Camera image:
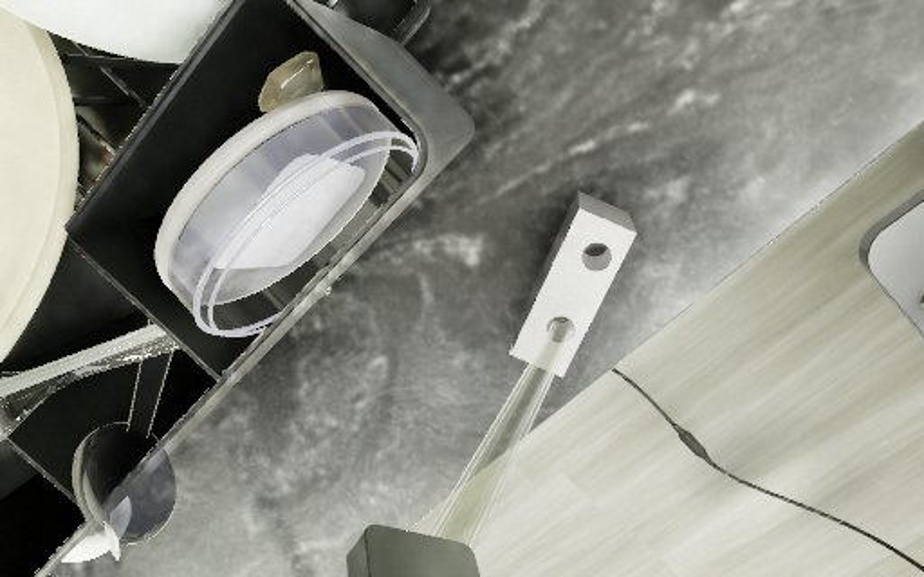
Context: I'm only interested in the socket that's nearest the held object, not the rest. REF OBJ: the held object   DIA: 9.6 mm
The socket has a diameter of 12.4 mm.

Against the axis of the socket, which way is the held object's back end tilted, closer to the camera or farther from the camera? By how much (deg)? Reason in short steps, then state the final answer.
Leading end at (562, 330)
50 mm back along its center line: (542, 368)
If it were straight, that would be at (560, 380)
The difference has a component of 9.2 px closer to the camera
At about 2.62 px/mm, that's 9.2 / 2.62 = 3.5 mm
Its back end leans asin(3.5 / 50) = 4° that way, so its leading end points farther from the camera
Answer: Closer, 4°

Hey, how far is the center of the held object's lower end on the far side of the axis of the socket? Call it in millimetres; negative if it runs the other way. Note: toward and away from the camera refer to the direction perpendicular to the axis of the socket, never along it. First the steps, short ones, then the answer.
Leading end at (562, 330), socket at (560, 329)
Gap along the axis ≈ 5.6 mm
Pushed straight in, it lands at (562, 326)
Its miss has a component of 3.8 px closer to the camera
Scale that way ≈ 2.17 px/mm
Offset = 3.8 / 2.17 = 1.8 mm
Answer: -1.8

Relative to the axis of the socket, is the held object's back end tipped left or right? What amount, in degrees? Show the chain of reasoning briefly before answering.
Leading end at (562, 330)
50 mm back along its center line: (542, 368)
If it were straight, that would be at (560, 380)
The difference has a component of 18.6 px left
At about 2.88 px/mm, that's 18.6 / 2.88 = 6.5 mm
Its back end leans asin(6.5 / 50) = 7° that way, so its leading end points right
Answer: Left, 7°

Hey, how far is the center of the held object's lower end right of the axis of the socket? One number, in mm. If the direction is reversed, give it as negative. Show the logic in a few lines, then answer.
Leading end at (562, 330), socket at (560, 329)
Gap along the axis ≈ 5.6 mm
Pushed straight in, it lands at (562, 326)
Its miss has a component of 1.9 px right
Scale that way ≈ 2.34 px/mm
Offset = 1.9 / 2.34 = 0.8 mm
Answer: 0.8

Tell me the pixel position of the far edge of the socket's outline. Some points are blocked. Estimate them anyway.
(559, 343)

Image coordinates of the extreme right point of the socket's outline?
(574, 330)

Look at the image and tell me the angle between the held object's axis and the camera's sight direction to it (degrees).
18°

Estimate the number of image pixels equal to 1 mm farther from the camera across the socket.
2.2

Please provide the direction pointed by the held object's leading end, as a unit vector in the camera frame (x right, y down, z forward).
[0.29, -0.21, 0.93]

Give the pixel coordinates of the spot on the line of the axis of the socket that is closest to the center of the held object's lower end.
(560, 334)
